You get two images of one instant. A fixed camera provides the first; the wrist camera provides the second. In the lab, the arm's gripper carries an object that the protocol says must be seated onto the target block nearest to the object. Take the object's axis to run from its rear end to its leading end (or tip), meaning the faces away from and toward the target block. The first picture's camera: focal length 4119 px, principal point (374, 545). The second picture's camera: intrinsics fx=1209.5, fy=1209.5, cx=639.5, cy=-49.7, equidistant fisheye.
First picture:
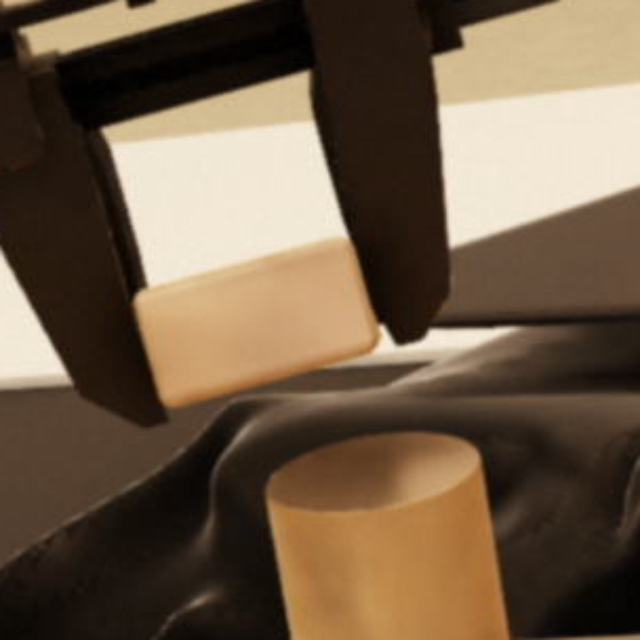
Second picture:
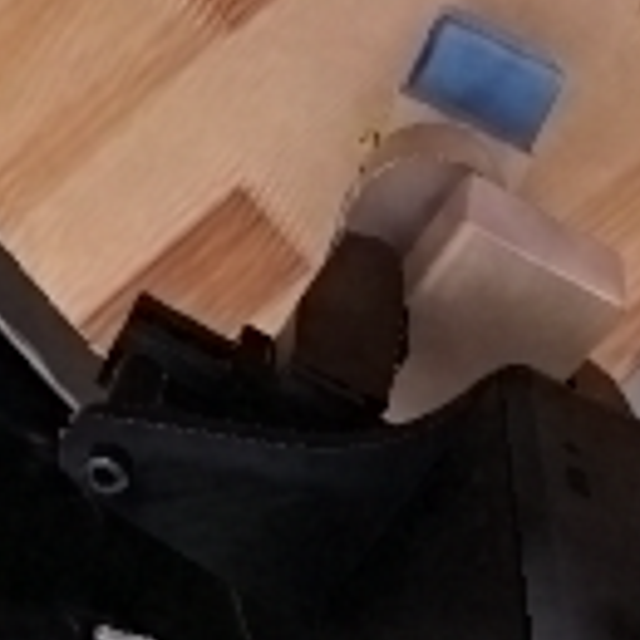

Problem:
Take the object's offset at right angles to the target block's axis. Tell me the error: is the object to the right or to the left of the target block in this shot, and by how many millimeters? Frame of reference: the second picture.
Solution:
To the right, 4.6 millimeters
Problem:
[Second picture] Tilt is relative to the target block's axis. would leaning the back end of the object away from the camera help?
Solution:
no
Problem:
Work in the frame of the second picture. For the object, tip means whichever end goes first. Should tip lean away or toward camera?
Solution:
away
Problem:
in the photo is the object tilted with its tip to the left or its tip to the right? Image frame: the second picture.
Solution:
right
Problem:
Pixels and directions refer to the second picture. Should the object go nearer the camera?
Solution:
Yes
